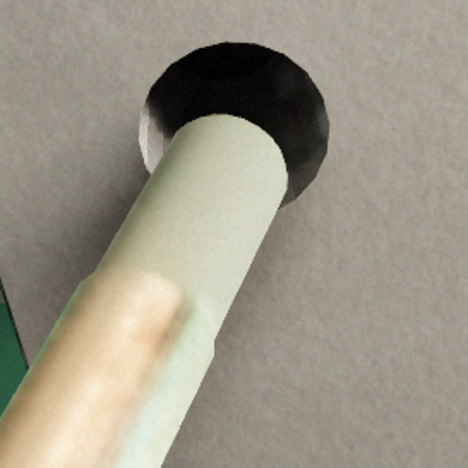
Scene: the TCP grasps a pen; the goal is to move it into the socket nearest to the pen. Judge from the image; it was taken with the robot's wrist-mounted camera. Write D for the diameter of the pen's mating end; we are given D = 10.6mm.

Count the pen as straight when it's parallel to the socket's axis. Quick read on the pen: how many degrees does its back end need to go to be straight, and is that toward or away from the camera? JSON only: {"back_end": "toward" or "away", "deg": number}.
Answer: {"back_end": "toward", "deg": 21}
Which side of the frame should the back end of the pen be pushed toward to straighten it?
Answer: Right
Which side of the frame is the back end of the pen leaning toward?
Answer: Left
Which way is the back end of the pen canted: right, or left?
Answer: It's canted left.
